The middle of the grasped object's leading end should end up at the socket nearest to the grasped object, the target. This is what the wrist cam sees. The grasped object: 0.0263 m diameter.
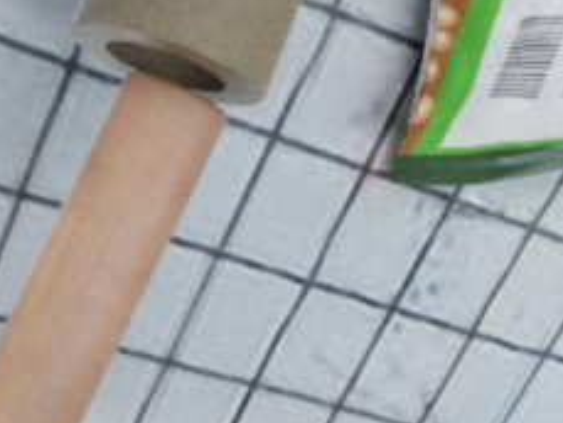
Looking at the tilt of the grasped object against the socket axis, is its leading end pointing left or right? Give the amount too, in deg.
right, 5°
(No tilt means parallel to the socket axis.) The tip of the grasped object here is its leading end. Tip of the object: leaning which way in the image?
Right
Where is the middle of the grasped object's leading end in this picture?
(179, 91)
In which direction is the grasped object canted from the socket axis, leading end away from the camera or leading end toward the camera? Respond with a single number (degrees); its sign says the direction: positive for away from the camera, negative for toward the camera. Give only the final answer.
-4
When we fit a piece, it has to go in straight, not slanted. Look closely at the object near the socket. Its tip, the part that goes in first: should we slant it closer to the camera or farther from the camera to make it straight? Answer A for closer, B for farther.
B
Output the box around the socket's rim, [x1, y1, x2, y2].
[105, 41, 225, 92]
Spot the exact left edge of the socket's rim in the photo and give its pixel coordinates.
(105, 46)
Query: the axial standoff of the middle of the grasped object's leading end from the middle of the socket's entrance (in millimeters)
3.3 mm
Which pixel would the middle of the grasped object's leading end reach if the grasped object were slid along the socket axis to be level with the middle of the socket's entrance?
(183, 79)
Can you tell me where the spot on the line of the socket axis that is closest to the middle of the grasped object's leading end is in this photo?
(159, 80)
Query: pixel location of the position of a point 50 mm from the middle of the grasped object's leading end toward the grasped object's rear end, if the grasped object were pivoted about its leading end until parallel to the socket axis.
(104, 290)
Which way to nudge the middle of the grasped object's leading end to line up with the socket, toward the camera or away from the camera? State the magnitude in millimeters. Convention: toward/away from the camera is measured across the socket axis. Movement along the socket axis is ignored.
Hard to tell from this view: somewhere between 13.0 mm toward and 2.0 mm toward. A closer look or another angle would help.
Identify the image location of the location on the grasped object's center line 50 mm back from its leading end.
(87, 280)
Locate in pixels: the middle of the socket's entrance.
(164, 67)
